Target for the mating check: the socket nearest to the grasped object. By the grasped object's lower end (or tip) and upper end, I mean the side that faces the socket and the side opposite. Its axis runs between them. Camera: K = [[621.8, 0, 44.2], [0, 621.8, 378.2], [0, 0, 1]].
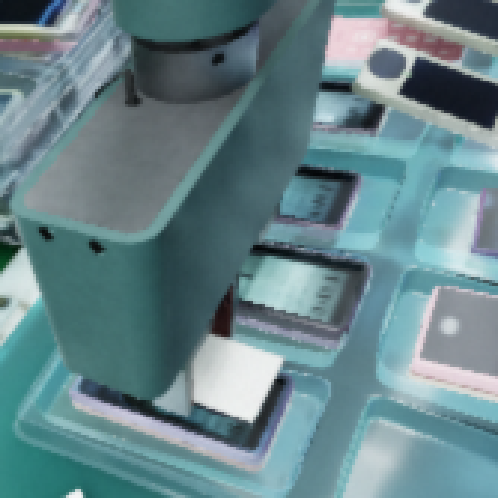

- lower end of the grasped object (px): (203, 371)
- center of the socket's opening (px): (204, 392)
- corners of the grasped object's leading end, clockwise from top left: (161, 323), (284, 362), (251, 428), (125, 380)
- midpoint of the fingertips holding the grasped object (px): (195, 366)
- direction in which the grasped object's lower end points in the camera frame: [0.20, 0.58, 0.79]
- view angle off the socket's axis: 32°
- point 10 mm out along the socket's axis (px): (203, 381)
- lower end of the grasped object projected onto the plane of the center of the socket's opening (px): (203, 381)
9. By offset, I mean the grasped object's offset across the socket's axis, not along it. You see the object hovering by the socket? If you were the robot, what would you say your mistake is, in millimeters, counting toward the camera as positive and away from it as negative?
-7 mm
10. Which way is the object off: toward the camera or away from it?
Away from the camera, 7 mm.
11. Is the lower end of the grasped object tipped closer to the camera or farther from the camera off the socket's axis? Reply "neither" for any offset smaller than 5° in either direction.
neither
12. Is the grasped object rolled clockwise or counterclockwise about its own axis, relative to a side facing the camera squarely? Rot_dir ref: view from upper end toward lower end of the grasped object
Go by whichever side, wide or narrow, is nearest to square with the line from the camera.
clockwise
